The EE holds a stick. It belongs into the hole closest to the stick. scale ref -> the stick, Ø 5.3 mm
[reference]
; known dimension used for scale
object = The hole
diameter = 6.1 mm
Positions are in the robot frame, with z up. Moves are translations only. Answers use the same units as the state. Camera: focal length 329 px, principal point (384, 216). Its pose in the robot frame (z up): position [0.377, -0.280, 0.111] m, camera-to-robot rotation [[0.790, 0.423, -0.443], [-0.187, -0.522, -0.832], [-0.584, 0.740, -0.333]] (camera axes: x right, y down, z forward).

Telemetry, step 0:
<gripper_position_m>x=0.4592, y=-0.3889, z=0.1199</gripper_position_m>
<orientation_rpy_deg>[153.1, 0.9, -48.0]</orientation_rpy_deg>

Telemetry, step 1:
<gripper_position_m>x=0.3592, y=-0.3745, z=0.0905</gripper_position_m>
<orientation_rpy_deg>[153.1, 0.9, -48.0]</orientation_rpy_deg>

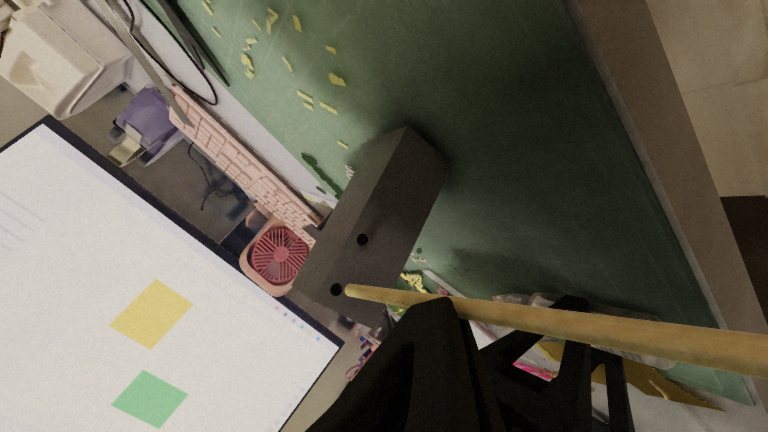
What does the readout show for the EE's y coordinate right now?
-0.3745 m
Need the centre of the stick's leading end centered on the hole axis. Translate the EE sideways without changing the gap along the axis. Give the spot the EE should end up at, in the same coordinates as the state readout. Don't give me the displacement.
x=0.3599, y=-0.3754, z=0.0928
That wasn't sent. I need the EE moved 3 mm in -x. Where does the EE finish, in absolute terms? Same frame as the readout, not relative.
x=0.3562, y=-0.3745, z=0.0905
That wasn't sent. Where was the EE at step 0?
x=0.4592, y=-0.3889, z=0.1199
